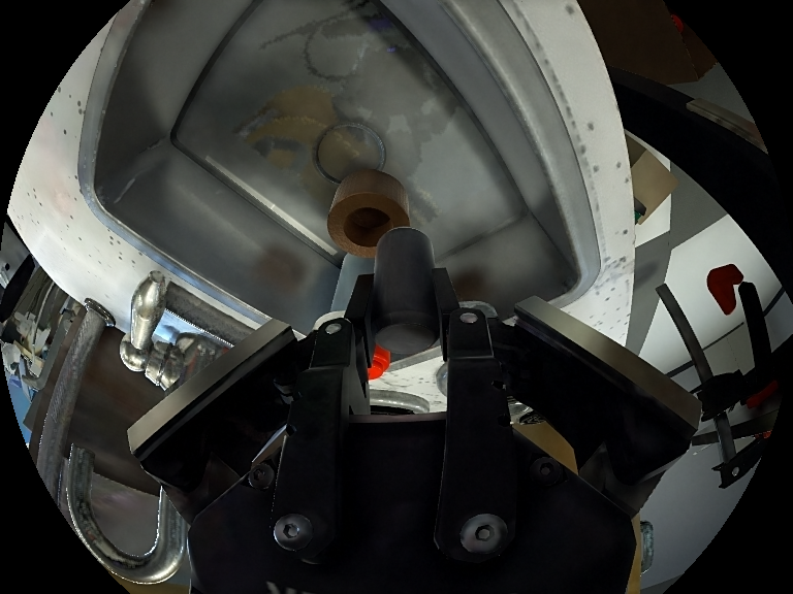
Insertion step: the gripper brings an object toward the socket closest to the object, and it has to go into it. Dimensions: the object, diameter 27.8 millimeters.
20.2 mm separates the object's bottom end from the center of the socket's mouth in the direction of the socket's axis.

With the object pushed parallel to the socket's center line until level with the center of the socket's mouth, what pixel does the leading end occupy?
(403, 221)
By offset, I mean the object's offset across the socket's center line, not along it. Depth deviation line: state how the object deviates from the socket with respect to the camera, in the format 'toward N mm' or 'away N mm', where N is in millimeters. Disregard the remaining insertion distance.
toward 6 mm
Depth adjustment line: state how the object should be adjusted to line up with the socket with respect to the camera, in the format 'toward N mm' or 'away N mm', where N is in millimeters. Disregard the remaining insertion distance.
away 6 mm
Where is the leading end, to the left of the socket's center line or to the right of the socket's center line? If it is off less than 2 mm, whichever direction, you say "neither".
Right
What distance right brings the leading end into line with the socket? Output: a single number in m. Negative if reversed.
-0.020
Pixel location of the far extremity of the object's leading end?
(402, 263)
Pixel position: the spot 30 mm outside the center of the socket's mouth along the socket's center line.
(364, 265)
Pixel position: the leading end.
(404, 245)
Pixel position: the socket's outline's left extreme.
(343, 228)
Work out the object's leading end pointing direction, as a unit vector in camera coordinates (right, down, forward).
[0.01, -0.77, 0.64]
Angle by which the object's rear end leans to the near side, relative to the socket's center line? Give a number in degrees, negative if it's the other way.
1
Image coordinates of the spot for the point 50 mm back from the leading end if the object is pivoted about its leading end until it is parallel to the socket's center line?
(407, 331)
